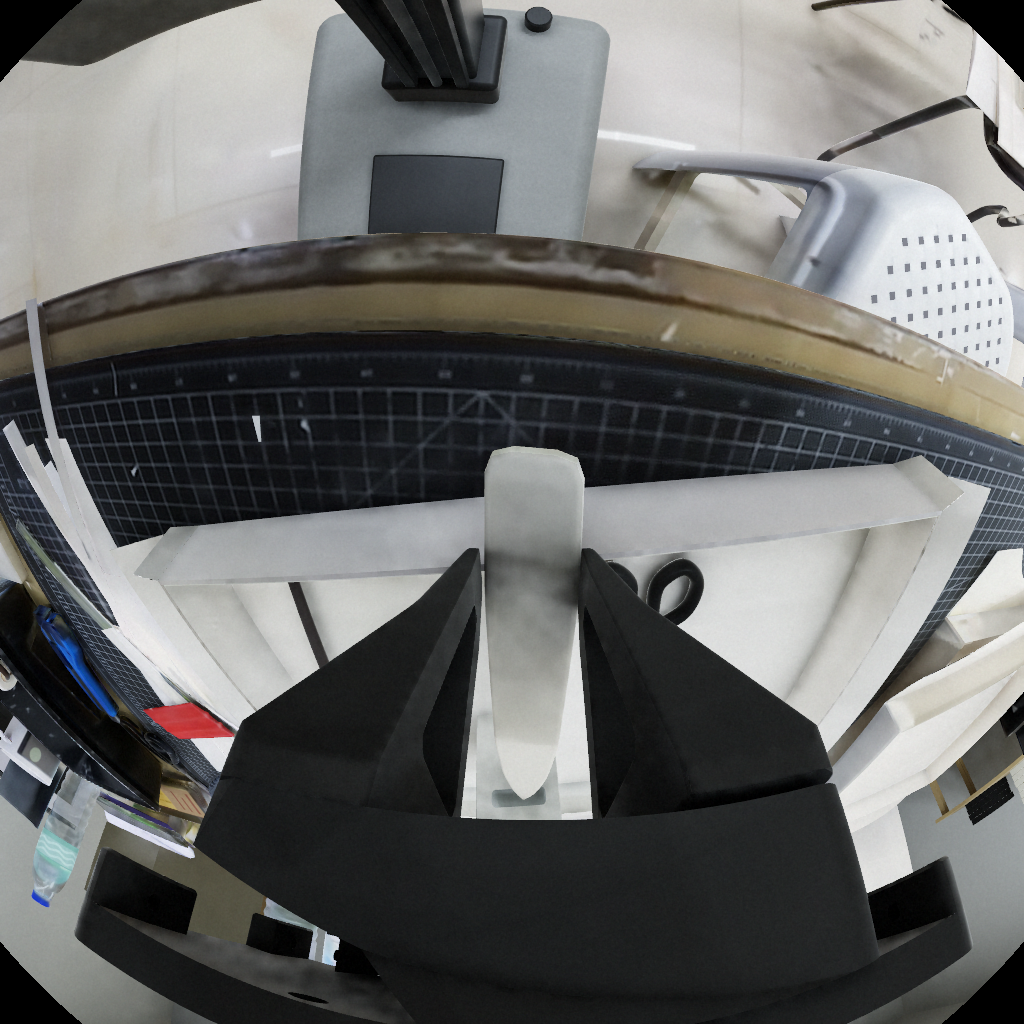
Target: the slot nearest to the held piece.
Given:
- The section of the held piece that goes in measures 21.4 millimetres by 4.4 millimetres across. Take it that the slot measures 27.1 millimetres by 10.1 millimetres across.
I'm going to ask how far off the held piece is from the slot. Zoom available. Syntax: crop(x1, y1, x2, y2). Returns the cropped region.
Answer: crop(450, 710, 590, 850)
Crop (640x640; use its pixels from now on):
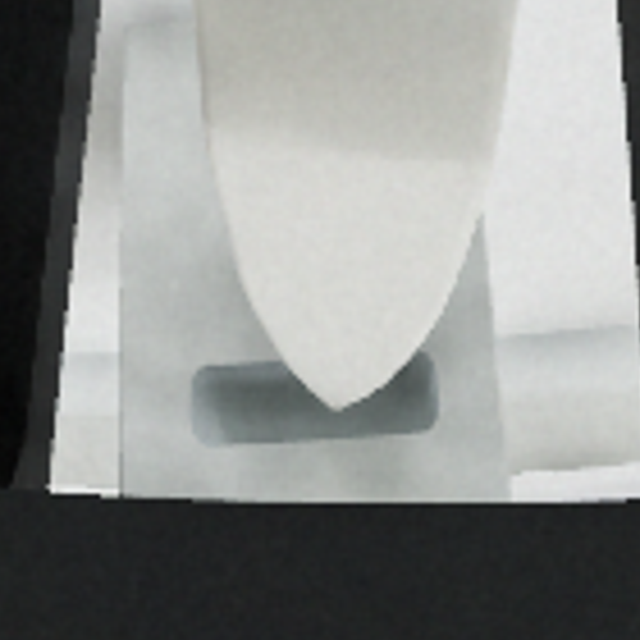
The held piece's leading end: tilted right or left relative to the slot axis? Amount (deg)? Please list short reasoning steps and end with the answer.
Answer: Leading end at [338, 395]
50 mm back along its center line: [347, 202]
If it were straight, that would be at [293, 213]
The difference has a component of 55.5 px right
At about 11.19 px/mm, that's 55.5 / 11.19 = 5.0 mm
Its back end leans asin(5.0 / 50) = 6° that way, so its leading end points left
Answer: 6 degrees left
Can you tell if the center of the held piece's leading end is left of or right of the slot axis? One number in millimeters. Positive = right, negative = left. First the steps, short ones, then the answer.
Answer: Leading end at [338, 395], slot at [313, 399]
Gap along the axis ≈ 0.2 mm
Pushed straight in, it lands at [338, 396]
Its miss has a component of 24.3 px right
Scale that way ≈ 9.22 px/mm
Offset = 24.3 / 9.22 = 2.6 mm
Answer: 2.6
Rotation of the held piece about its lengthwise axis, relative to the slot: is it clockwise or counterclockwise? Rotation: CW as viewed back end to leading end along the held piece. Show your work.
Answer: Across its leading end, its midline runs from [324, 393] to [351, 398]
Matched to the slot, that would run from [324, 396] to [351, 395]
So it's rolled about 14° clockwise
Answer: clockwise
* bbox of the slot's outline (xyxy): [189, 351, 439, 446]
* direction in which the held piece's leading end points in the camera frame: [0.00, 0.83, 0.55]
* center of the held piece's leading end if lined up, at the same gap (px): [313, 398]
